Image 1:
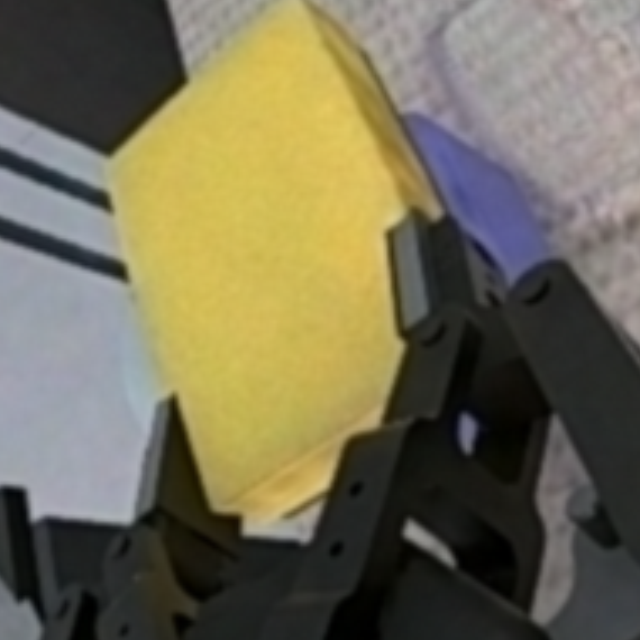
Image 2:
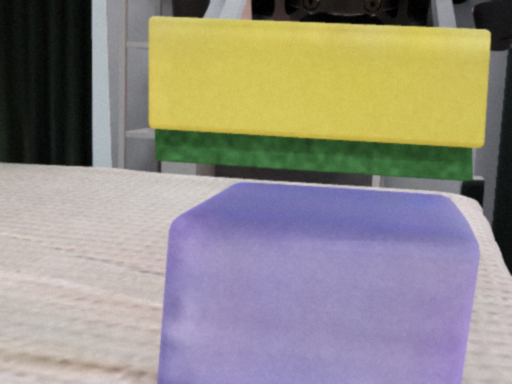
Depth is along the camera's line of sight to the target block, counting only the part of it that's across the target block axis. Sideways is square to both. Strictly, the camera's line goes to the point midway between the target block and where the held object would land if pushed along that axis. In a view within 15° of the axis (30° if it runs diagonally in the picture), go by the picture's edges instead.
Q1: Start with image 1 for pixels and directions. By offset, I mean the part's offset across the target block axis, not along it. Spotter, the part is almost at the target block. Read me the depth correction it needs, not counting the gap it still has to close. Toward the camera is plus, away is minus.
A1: -6.1 mm
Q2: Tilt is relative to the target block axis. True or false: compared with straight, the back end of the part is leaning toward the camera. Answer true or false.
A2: false
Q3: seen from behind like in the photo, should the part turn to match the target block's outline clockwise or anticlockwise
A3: clockwise
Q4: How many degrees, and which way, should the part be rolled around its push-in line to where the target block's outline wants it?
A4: 2.7° clockwise.
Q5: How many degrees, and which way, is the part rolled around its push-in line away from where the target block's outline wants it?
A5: 2.7° counterclockwise.
